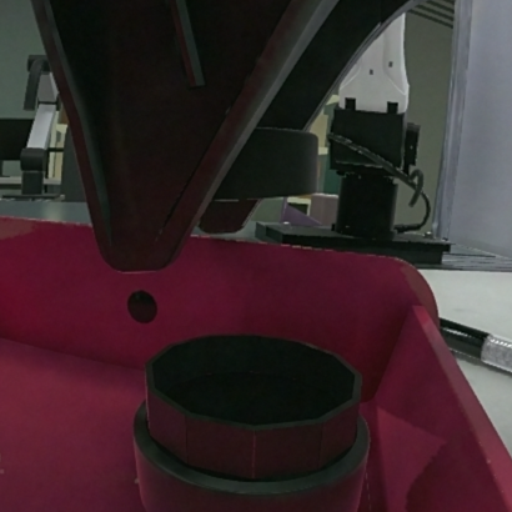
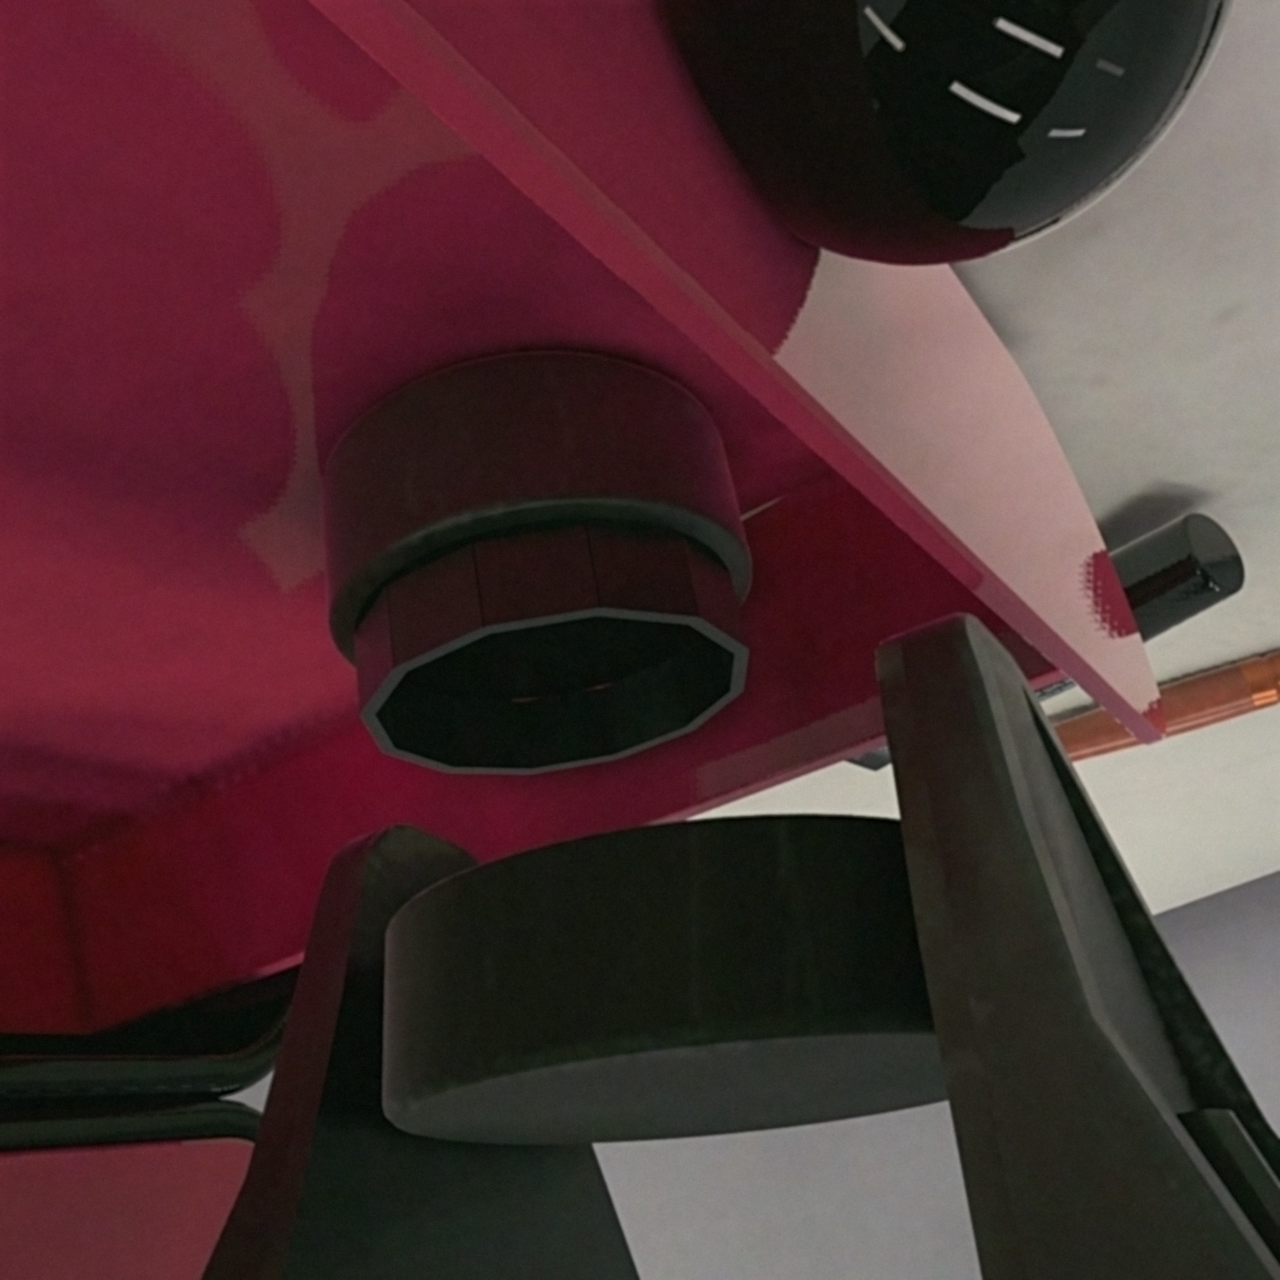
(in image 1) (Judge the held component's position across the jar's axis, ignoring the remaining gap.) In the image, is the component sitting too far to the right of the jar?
No

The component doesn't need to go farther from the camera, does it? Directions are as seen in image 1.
No, it doesn't.

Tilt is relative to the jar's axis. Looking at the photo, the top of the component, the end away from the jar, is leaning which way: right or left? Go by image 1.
left

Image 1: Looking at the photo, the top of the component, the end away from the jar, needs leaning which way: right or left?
right

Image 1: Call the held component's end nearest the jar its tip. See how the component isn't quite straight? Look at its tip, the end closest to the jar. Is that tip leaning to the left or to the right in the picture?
Right
